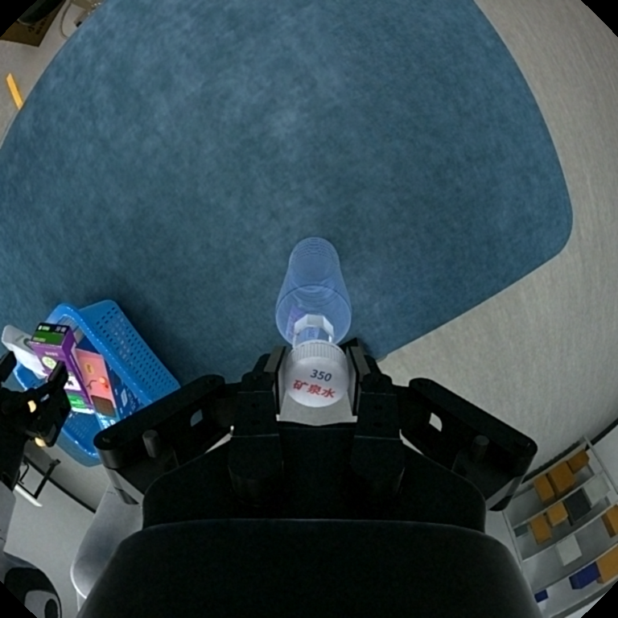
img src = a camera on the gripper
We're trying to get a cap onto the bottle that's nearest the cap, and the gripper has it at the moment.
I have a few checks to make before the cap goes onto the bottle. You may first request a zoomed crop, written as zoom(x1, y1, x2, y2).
zoom(230, 310, 350, 430)
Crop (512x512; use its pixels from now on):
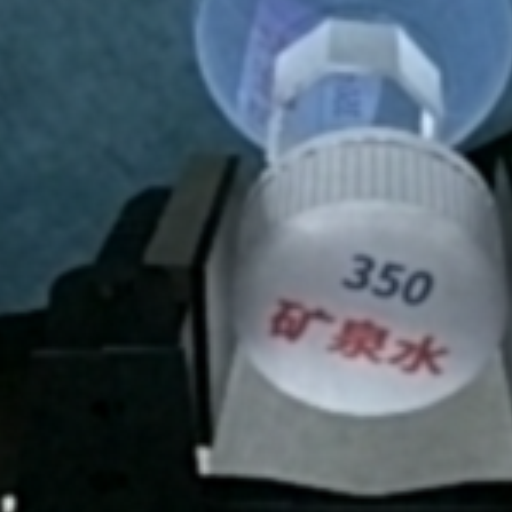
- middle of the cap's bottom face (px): (370, 236)
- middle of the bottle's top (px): (354, 138)
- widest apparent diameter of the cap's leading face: 258 px
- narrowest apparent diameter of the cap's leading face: 208 px
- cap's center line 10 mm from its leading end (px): (370, 285)
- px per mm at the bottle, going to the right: 6.7
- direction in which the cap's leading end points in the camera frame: [0.03, -0.42, 0.91]
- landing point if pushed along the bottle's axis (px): (370, 109)
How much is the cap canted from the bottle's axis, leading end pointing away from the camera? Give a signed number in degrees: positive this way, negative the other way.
3
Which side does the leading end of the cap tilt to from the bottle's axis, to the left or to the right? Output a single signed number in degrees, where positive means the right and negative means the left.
0
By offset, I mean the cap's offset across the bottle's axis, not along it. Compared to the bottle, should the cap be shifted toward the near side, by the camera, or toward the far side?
Toward the far side, 5.2 mm.
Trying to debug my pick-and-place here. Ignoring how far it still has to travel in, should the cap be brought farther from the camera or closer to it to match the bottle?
Farther
